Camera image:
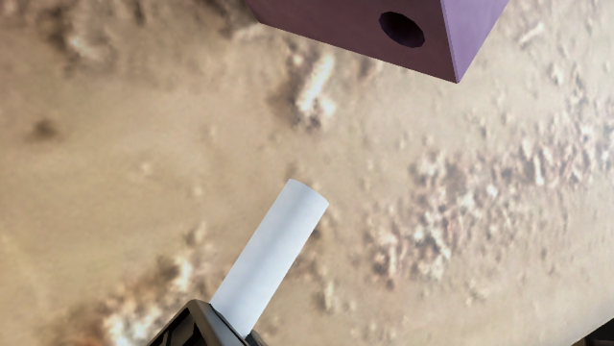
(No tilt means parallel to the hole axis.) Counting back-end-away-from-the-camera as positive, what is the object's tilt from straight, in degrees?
-2 degrees
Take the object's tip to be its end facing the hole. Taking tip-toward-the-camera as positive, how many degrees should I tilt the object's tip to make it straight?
2 degrees
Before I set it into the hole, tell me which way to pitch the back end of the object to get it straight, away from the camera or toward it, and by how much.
Away from the camera by 2°
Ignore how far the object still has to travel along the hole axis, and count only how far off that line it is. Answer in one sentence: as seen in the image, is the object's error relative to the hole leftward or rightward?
Its error is rightward.
